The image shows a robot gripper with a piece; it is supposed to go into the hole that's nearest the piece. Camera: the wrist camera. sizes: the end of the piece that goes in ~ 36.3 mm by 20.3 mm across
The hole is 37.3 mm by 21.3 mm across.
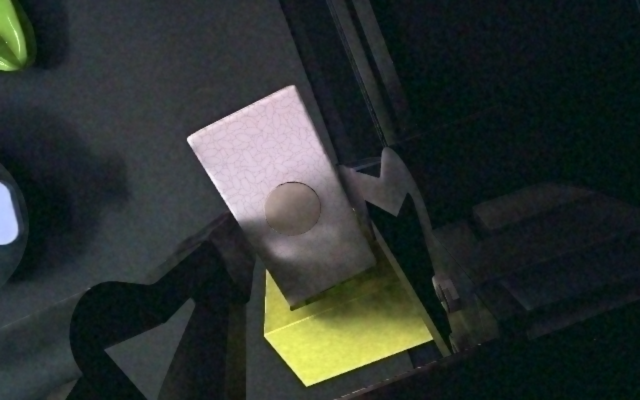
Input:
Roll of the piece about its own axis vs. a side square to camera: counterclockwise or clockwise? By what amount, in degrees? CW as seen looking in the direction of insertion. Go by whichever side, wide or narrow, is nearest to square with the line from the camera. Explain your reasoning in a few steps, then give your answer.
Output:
Across its leading end, its midline runs from (288, 292) to (369, 252)
Square to the camera, that would run from (289, 294) to (368, 250)
So it's rolled about 4° clockwise
=> clockwise, 4 degrees
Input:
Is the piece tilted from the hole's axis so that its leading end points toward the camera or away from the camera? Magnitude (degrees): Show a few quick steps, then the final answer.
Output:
If it were straight, the piece would be seen about 49° from end-on
It's seen about 57° from end-on
Its rear end leans 57 - 49 = 8° away from the camera, so its leading end points toward the camera
=> toward, 8 degrees
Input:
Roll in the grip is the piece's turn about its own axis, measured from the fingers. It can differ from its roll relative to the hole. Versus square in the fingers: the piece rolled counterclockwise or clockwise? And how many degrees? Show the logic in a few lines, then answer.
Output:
Across its leading end, its midline runs from (288, 292) to (369, 252)
Square in the fingers, that would run from (288, 290) to (371, 253)
So it's rolled about 5° counterclockwise
=> counterclockwise, 5 degrees
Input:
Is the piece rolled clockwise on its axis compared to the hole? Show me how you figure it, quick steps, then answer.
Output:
Across its leading end, its midline runs from (288, 292) to (369, 252)
Matched to the hole, that would run from (288, 289) to (371, 254)
So it's rolled about 7° counterclockwise
=> no
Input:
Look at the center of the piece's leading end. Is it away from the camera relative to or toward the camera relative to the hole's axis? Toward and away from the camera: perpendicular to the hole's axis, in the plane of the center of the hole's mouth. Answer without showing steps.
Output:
toward
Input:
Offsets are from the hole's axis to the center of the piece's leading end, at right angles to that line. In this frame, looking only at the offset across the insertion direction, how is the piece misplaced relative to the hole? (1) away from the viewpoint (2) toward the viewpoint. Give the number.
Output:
2
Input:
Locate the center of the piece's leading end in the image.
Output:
(329, 272)
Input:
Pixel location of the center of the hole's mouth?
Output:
(330, 274)
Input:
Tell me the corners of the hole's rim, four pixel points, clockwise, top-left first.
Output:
(288, 274), (366, 241), (379, 275), (290, 311)
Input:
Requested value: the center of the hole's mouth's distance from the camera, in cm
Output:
13.6 cm
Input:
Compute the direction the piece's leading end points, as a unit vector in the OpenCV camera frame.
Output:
[0.42, 0.84, 0.35]
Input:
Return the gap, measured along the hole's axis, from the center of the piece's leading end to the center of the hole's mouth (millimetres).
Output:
3.3 mm
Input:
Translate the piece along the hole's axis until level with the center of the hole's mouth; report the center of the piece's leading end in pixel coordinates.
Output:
(332, 277)
